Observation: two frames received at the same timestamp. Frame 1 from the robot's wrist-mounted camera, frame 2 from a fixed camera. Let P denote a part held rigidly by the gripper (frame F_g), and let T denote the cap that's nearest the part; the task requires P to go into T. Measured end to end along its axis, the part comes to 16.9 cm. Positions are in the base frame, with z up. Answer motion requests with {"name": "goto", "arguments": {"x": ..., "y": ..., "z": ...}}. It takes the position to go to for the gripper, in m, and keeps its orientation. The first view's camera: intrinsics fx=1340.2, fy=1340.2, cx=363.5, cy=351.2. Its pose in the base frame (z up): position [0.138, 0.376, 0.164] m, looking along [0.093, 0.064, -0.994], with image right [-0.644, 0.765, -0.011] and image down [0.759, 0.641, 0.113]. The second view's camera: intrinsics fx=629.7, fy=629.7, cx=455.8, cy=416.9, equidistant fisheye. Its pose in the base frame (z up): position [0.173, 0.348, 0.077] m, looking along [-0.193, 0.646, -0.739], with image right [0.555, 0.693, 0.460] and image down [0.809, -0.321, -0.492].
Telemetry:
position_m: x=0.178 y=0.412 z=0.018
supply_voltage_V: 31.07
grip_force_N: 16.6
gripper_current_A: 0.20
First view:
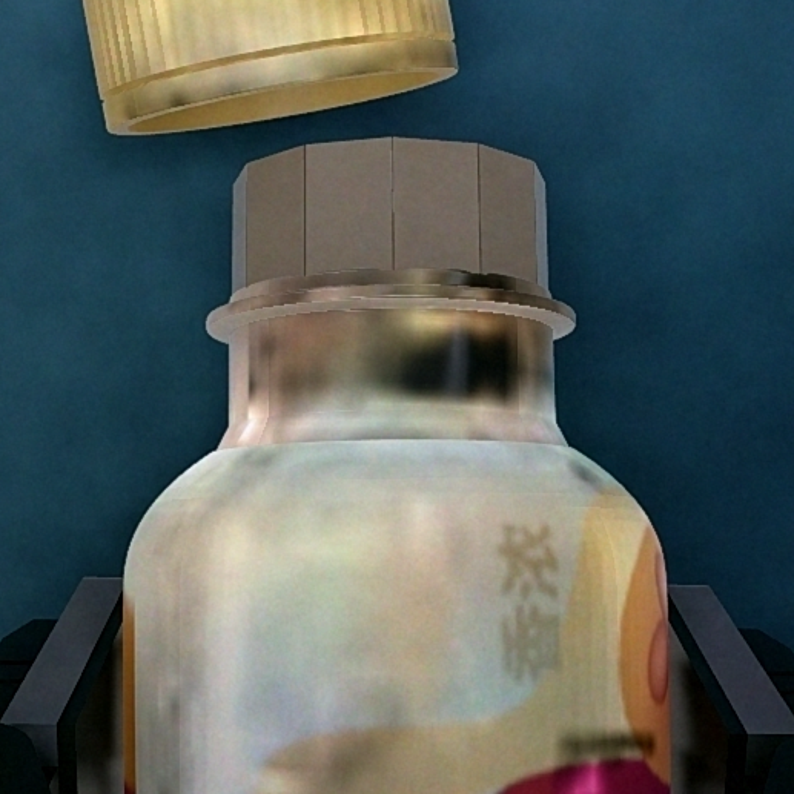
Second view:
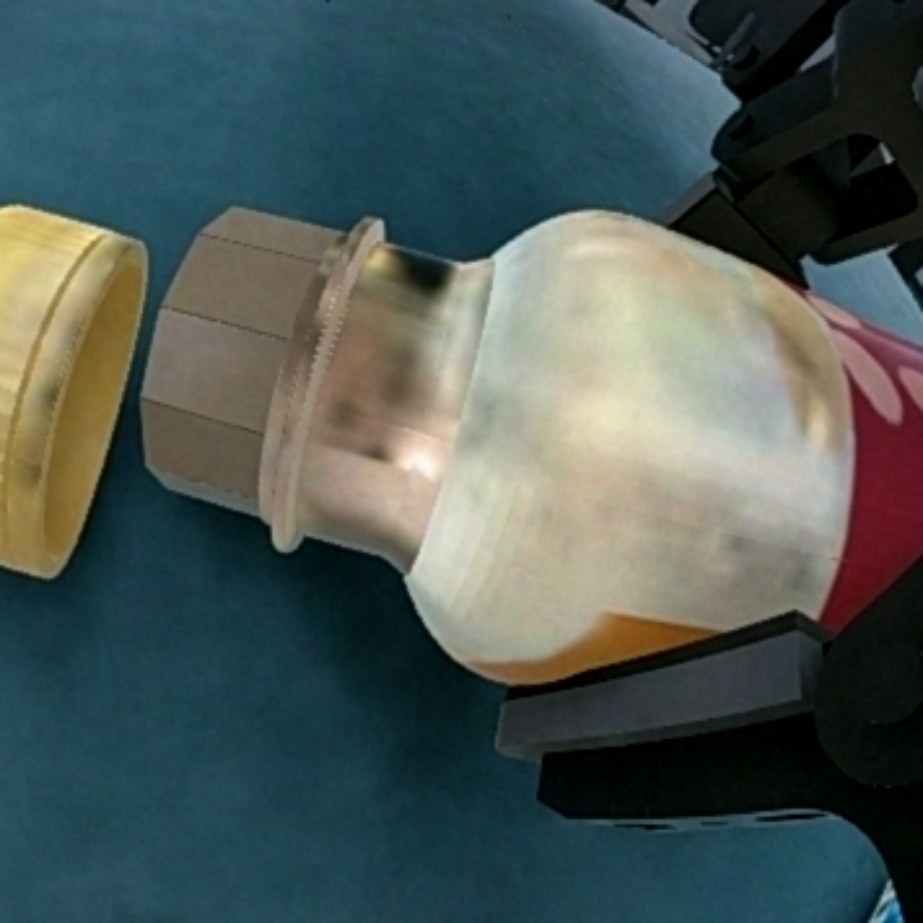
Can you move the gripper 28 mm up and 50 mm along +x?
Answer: {"name": "goto", "arguments": {"x": 0.228, "y": 0.412, "z": 0.046}}
